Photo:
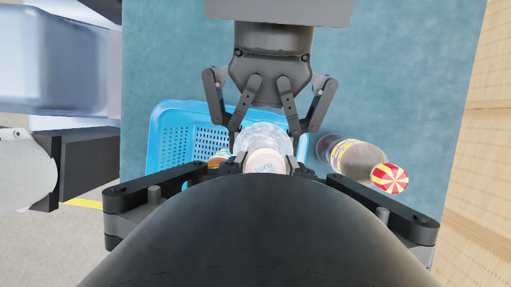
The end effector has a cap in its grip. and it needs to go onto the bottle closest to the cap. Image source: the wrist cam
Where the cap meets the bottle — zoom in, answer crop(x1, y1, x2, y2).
crop(220, 120, 320, 220)
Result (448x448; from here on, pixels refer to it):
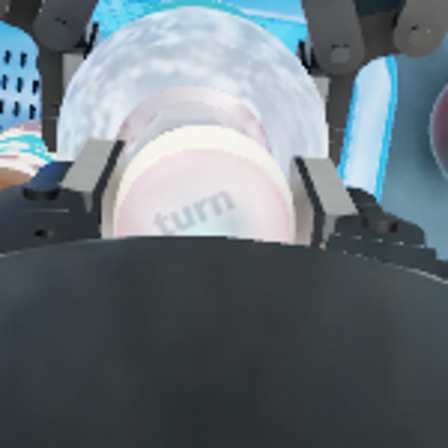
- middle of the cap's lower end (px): [203, 212]
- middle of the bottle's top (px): [190, 184]
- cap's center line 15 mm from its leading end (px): [203, 232]
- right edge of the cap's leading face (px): [292, 213]
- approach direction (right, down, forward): [0.03, -0.13, 0.99]
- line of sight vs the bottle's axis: 11.8 deg
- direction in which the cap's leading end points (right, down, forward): [0.05, -0.11, 0.99]
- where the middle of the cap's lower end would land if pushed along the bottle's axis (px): [203, 205]

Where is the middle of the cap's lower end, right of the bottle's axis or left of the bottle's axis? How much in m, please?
right, 0.0022 m

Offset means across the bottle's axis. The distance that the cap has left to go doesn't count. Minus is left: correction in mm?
-2.2 mm

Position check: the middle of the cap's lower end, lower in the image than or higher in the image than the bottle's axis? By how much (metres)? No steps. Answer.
lower, 0.0040 m

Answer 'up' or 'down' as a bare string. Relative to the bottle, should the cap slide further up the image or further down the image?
up

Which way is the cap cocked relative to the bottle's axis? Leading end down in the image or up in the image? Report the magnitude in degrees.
down, 1.0 deg

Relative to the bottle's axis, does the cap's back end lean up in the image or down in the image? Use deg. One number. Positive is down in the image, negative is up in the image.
-1.0
